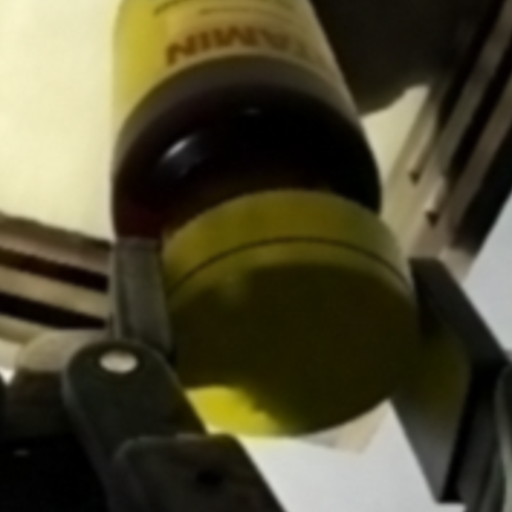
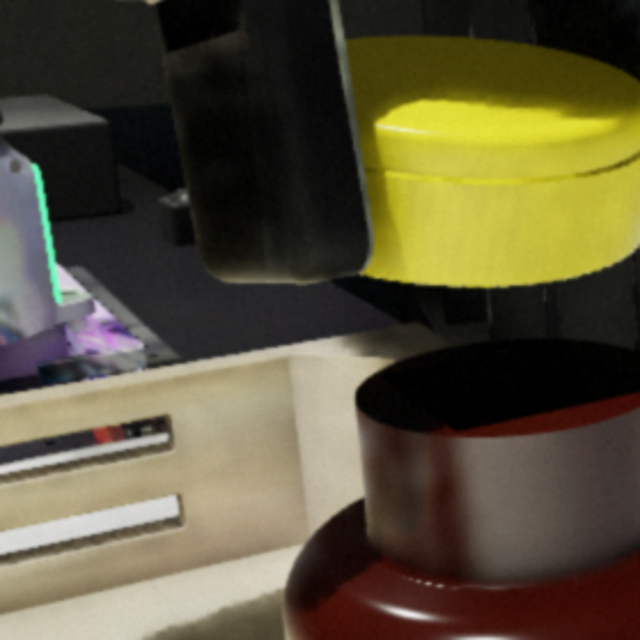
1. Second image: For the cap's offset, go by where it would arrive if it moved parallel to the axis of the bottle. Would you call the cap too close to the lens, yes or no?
No

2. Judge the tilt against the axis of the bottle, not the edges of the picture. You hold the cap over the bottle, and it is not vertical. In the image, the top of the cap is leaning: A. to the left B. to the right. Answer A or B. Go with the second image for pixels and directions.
B

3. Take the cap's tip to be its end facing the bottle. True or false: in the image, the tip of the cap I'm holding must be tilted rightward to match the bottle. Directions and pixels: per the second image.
True

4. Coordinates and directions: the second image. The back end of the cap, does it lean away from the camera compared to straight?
No

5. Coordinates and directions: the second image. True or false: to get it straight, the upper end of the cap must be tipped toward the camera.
False

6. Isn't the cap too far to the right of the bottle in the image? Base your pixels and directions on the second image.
No

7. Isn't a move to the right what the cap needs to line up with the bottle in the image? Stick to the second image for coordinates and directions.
Yes
